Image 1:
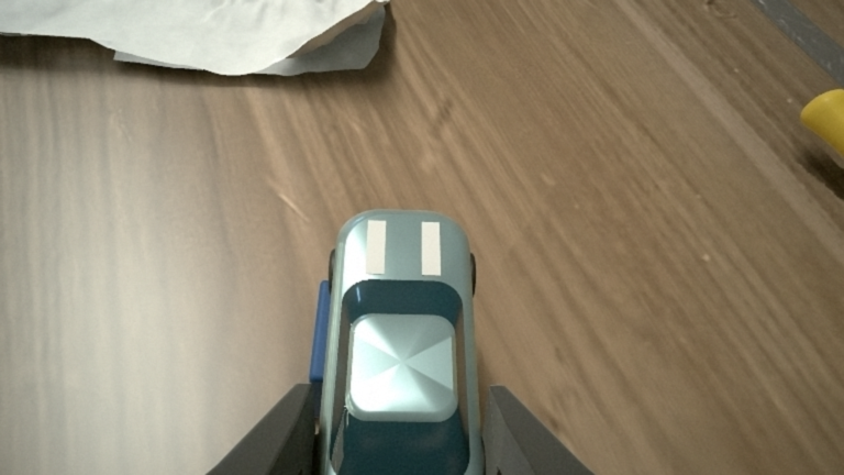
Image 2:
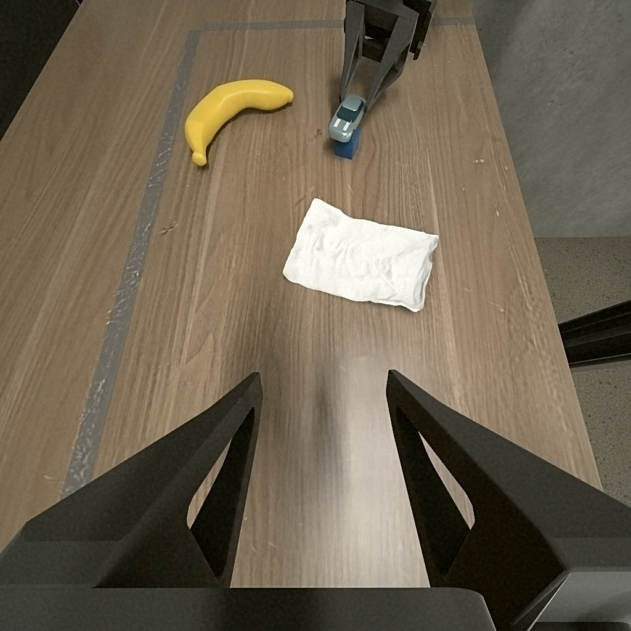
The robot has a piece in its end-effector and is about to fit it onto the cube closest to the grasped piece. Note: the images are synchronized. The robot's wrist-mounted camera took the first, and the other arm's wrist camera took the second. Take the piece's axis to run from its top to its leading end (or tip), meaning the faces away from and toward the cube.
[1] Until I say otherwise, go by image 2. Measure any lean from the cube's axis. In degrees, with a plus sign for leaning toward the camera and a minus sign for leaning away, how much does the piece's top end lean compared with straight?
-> +2°
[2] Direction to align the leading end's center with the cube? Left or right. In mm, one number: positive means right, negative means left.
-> +2.8
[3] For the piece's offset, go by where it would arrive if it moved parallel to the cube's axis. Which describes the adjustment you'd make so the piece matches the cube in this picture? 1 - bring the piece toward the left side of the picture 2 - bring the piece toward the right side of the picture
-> 2
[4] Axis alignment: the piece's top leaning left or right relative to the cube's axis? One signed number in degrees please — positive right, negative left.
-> +6
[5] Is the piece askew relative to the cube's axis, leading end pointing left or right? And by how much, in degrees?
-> Left, 6 deg
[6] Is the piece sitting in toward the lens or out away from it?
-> out
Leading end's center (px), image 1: (400, 371)
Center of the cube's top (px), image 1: (370, 330)
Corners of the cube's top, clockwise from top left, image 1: (318, 277), (426, 285), (426, 387), (307, 380)
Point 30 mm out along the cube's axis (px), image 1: (385, 259)
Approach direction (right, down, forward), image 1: [-0.16, 0.57, 0.81]
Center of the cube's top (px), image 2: (348, 133)
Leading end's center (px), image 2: (346, 123)
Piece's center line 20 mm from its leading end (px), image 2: (349, 106)
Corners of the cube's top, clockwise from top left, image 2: (342, 123), (361, 128), (353, 142), (334, 137)
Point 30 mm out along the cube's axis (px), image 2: (350, 107)
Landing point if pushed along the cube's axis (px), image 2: (346, 126)
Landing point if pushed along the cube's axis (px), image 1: (397, 378)
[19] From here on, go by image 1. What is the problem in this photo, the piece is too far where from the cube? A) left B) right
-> B
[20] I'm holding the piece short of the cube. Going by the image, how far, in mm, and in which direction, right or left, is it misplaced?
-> 8.6 mm, right
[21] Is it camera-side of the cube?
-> Yes.
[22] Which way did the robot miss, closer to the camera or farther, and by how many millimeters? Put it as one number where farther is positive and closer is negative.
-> -9.6 mm
